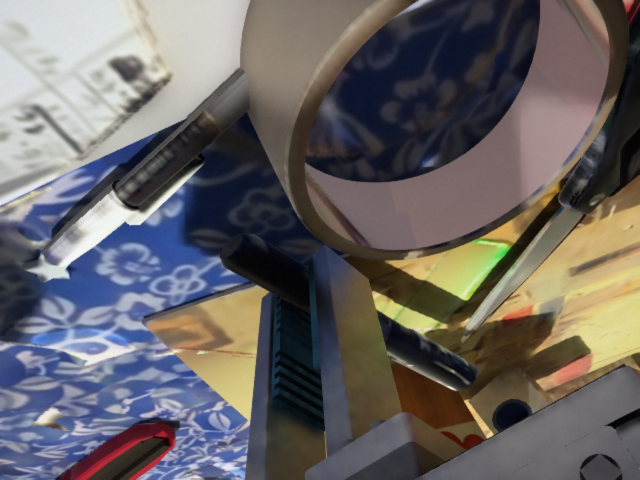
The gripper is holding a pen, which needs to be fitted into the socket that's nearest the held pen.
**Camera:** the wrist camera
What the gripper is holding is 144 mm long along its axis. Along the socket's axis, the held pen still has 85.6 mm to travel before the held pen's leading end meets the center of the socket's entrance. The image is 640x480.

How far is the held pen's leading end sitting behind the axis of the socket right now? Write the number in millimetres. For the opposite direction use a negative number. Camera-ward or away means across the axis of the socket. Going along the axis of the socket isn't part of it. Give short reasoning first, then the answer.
Leading end at (464, 377), socket at (511, 416)
Gap along the axis ≈ 85.6 mm
Pushed straight in, it lands at (520, 410)
Its miss has a component of 4.4 px toward the viewer
Scale that way ≈ 1.77 px/mm
Offset = 4.4 / 1.77 = 2.5 mm
=> -2.5

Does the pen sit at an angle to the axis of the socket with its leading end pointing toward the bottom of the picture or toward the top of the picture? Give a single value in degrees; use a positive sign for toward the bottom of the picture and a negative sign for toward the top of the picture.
0

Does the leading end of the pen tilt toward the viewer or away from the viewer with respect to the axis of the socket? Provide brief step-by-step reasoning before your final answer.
If it were straight, the pen would be seen about 25° from end-on
It's seen about 32° from end-on
Its back end leans 32 - 25 = 7° away from the viewer, so its leading end points toward the viewer
=> toward

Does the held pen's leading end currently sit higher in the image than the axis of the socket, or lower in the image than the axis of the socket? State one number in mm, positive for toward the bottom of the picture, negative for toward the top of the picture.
-6.0
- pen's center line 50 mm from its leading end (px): (405, 344)
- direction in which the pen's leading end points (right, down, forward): [0.67, 0.45, 0.59]
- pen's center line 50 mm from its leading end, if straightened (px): (416, 350)
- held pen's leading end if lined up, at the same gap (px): (454, 386)
